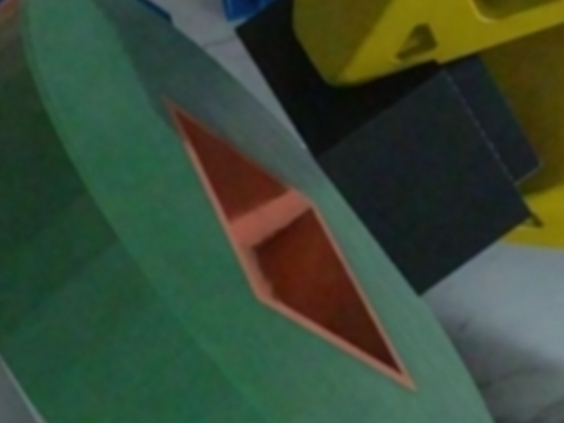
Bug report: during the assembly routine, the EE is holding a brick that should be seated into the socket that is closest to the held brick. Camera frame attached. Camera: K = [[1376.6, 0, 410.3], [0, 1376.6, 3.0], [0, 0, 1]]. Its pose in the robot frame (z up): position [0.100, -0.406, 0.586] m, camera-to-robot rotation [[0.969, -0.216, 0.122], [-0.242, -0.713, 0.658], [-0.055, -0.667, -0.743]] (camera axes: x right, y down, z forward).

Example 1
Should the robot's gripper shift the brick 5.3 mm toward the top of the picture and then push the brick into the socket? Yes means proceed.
No. That move goes the wrong way. Tilt the brick's rear end 5 degrees toward the top of the picture and 9 degrees nearer to the camera, pivoting on its leading end. Twist it 7 degrees anticlockwise, as seen from its rear end. Shift the brick 5.3 mm toward the bottom of the picture. Then push it straight in.
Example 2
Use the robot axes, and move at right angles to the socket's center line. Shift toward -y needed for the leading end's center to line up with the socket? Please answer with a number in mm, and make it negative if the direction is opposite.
4.2
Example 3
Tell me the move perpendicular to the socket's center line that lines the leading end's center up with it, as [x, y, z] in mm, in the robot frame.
[2.3, -4.2, -2.4]
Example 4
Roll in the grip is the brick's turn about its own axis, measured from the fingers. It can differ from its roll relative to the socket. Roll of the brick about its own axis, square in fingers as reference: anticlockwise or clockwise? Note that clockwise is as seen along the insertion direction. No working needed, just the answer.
Clockwise
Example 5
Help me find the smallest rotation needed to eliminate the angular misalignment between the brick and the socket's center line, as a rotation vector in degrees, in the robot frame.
[3, -10, -1]
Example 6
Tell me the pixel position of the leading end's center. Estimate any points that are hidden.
(324, 161)
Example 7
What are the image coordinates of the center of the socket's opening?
(289, 243)
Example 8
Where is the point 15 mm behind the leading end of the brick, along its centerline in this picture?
(415, 98)
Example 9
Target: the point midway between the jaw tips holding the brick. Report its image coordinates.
(342, 146)
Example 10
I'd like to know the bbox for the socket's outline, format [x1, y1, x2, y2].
[174, 109, 404, 376]
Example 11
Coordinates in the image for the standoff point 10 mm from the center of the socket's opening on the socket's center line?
(345, 196)
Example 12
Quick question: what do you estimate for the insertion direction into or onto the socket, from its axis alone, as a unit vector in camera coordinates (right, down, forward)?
[-0.76, 0.65, 0.08]
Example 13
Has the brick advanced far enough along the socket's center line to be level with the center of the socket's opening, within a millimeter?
No
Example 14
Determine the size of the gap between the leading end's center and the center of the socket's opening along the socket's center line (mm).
10.8
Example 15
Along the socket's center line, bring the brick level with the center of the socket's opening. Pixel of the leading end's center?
(264, 212)
